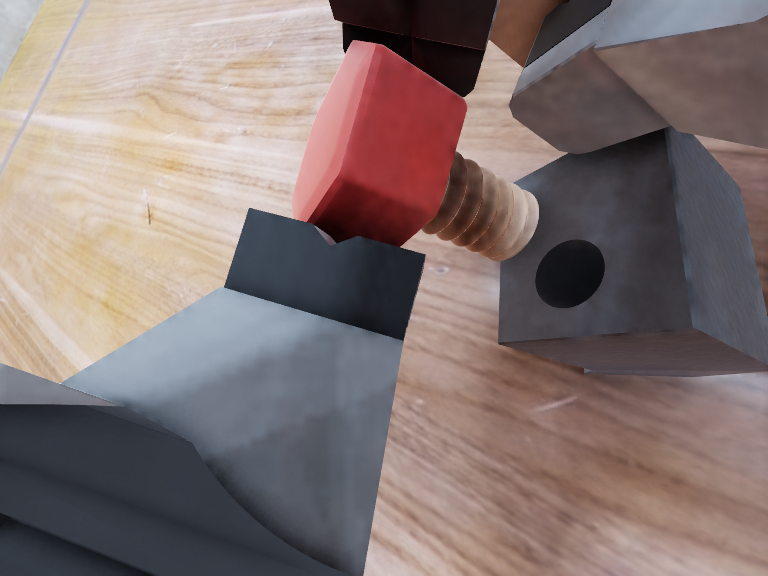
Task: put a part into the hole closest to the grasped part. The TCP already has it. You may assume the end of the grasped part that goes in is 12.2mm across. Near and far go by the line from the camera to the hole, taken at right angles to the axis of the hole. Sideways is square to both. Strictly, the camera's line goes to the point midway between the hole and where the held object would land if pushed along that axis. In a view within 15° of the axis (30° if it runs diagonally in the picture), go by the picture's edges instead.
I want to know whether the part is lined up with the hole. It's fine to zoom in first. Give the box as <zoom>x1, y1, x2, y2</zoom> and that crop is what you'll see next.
<zoom>280, 30, 700, 450</zoom>
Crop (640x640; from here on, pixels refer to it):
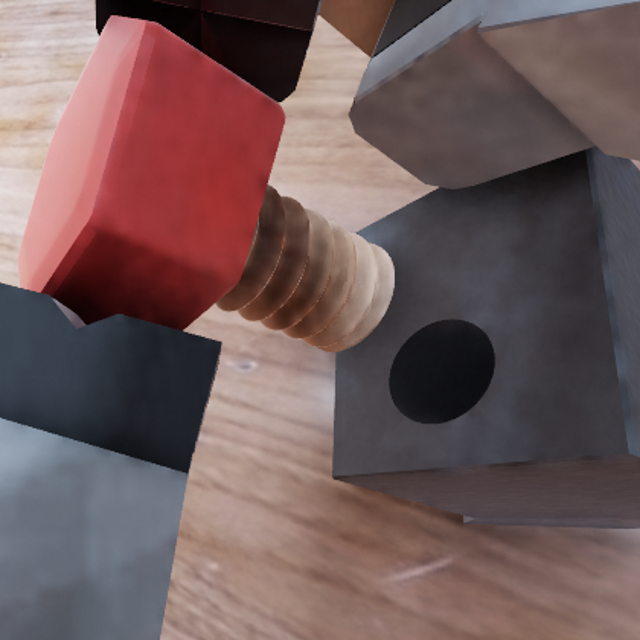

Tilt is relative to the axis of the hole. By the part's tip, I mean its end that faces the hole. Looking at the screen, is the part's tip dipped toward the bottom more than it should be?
No

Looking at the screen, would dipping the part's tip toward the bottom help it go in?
Yes

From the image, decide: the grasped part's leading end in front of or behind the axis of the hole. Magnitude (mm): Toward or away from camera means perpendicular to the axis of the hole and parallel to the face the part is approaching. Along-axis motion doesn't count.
2.8 mm behind

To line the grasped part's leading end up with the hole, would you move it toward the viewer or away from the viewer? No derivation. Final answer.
Toward
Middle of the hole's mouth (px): (437, 371)
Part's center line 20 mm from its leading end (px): (203, 230)
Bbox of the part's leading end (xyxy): [309, 247, 401, 354]
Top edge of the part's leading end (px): (381, 248)
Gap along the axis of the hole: 14.8 mm
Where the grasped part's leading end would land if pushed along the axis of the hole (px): (432, 343)
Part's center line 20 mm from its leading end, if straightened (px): (205, 225)
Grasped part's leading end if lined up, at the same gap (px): (354, 331)
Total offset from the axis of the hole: 3.8 mm
